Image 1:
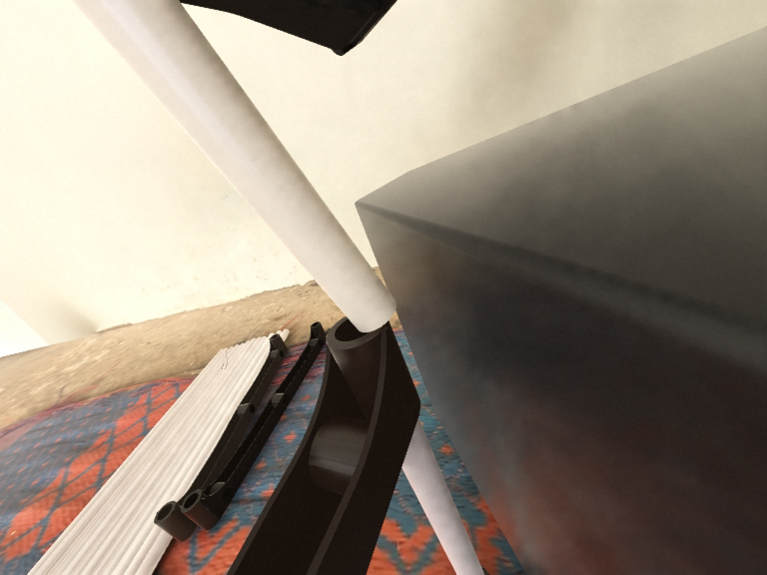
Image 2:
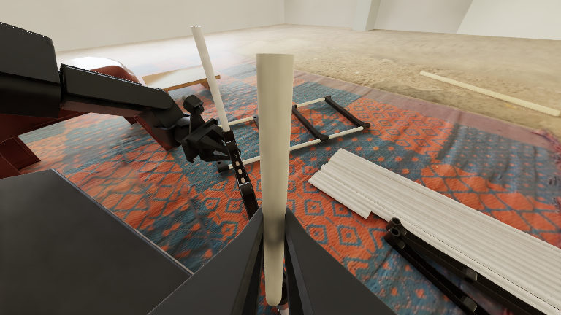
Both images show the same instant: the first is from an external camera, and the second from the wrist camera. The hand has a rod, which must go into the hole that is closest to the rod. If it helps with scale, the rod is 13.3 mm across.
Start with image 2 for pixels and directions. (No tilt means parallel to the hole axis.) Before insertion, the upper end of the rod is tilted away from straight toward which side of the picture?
Right
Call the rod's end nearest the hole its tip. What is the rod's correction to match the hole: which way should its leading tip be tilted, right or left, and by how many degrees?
Right, 3.9 degrees
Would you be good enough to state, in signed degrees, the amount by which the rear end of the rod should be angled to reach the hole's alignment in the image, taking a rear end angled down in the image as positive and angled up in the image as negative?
+12.9°
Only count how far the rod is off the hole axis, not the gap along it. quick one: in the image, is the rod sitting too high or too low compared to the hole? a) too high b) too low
b
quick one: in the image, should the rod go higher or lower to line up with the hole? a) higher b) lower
a
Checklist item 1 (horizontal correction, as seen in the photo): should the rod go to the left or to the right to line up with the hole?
Right
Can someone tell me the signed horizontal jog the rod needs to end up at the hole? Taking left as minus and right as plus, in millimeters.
+6.0 mm
